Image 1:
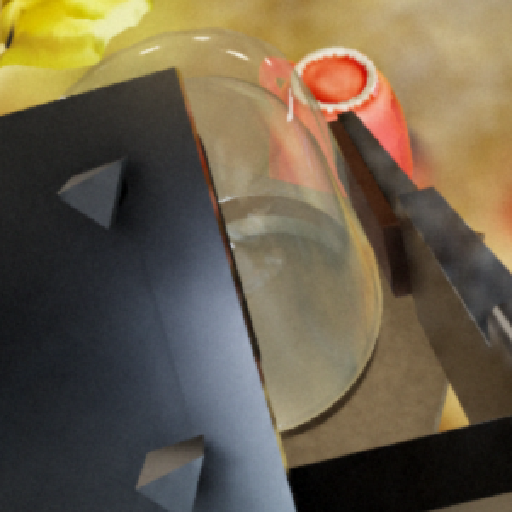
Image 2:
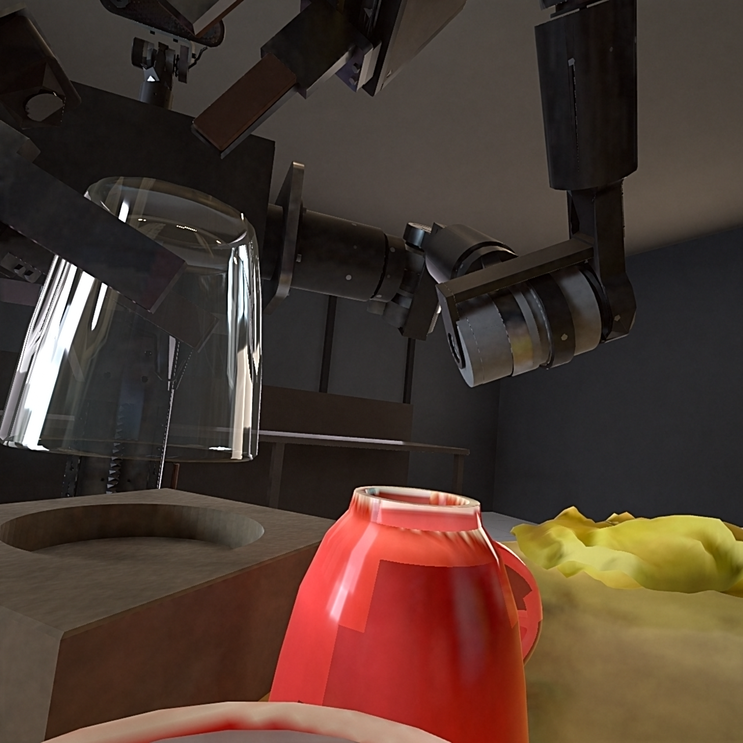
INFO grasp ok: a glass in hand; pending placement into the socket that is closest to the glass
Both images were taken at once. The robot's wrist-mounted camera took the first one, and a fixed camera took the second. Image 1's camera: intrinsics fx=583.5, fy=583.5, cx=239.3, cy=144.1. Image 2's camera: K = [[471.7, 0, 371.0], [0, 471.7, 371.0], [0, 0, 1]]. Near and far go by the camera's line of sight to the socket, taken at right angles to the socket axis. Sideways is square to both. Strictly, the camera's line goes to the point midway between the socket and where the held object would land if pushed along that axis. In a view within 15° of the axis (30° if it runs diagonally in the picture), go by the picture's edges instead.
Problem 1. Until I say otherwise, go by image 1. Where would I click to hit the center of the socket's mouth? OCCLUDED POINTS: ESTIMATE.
[260, 315]

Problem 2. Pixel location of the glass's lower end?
[250, 298]

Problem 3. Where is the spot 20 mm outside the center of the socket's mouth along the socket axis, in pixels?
[249, 289]

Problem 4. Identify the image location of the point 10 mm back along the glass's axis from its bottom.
[243, 283]

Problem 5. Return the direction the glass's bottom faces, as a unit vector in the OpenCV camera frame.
[0.21, 0.61, 0.76]

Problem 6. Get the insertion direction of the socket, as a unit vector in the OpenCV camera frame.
[0.20, 0.61, 0.77]

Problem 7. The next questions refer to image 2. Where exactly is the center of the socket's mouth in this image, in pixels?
[144, 525]

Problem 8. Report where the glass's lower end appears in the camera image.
[139, 449]

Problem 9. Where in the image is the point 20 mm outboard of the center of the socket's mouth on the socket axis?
[153, 462]

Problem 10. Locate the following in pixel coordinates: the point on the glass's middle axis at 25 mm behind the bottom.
[151, 373]

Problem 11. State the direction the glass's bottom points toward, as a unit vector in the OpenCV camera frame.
[-0.10, 0.99, -0.13]

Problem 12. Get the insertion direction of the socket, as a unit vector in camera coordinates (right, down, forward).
[-0.09, 0.99, -0.12]

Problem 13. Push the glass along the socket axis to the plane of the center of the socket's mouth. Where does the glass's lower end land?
[128, 524]

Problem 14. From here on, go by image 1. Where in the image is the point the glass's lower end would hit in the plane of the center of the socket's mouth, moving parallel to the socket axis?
[264, 328]

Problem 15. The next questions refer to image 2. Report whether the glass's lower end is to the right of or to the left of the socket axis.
Left

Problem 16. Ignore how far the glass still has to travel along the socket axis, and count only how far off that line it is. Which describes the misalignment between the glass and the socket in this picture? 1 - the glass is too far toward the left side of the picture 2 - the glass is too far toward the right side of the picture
1

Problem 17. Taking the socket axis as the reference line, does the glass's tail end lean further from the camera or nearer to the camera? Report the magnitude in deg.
Further, 1 deg
